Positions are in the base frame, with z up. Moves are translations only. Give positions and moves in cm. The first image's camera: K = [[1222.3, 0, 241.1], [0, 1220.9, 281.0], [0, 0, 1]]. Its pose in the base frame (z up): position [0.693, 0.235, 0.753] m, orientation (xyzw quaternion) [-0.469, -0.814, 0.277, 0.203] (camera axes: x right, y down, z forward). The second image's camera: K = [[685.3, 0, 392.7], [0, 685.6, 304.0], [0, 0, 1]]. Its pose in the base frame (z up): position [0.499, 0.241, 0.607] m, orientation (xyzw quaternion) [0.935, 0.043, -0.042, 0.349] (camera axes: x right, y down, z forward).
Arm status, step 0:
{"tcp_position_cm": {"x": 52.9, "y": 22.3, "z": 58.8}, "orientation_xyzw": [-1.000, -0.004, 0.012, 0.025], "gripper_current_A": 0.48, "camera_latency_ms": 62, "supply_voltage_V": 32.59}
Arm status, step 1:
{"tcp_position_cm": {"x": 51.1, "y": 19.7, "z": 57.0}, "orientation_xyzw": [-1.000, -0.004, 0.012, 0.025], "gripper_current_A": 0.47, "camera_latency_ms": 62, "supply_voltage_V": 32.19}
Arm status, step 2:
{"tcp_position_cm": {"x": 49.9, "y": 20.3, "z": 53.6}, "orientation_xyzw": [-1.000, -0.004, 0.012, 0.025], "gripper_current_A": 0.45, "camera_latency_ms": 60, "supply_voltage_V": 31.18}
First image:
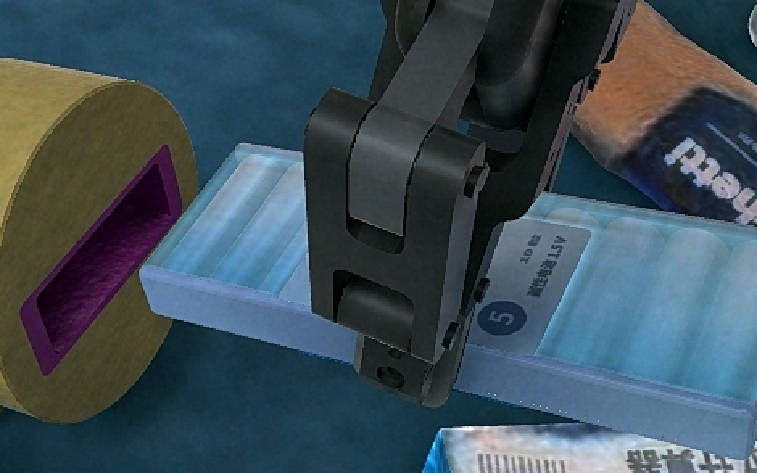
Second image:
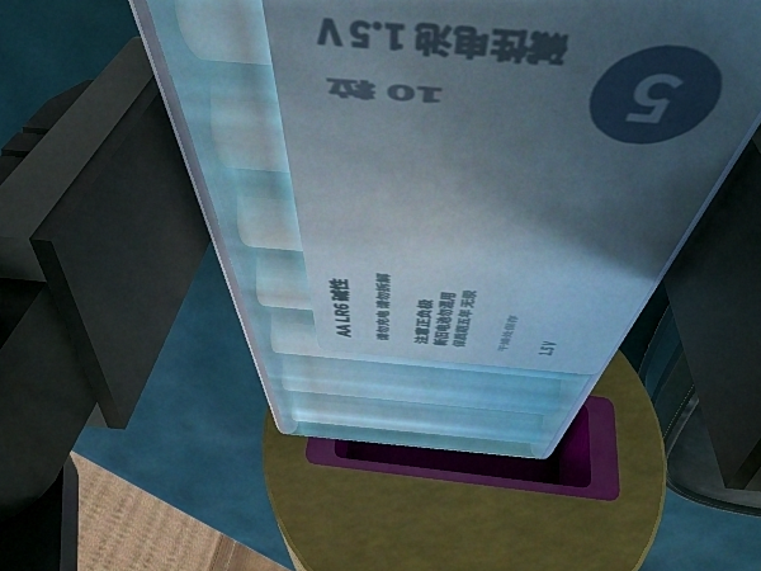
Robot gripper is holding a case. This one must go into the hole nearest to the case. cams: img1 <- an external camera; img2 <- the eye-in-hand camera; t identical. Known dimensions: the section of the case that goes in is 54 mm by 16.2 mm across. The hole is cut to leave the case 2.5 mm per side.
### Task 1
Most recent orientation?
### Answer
[-1.000, -0.004, 0.012, 0.025]
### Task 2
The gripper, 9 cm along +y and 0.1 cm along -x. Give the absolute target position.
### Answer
{"x": 49.8, "y": 29.3, "z": 53.6}
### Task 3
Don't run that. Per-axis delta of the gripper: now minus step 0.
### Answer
{"x": -3.0, "y": -2.0, "z": -5.2}
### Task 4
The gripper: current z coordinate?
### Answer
53.6
